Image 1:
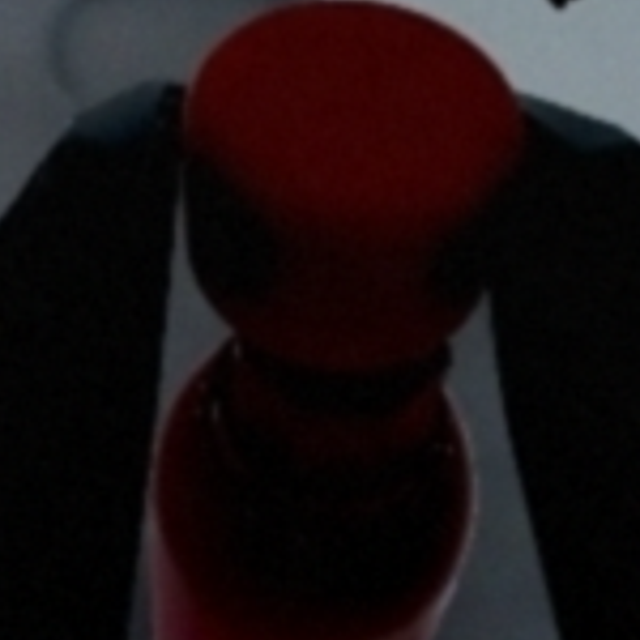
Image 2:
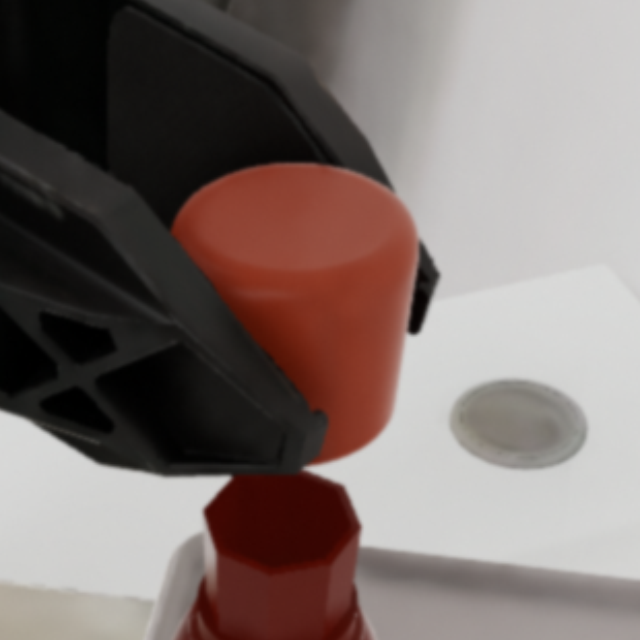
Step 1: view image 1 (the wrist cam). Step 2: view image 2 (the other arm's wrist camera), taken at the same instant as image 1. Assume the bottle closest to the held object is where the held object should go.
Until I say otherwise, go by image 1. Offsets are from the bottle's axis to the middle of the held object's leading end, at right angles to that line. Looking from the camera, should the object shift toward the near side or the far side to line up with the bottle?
Far side
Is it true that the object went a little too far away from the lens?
No
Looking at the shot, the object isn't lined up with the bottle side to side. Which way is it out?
Left
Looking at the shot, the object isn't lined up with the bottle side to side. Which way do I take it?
Right
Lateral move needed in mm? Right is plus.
2.3 mm
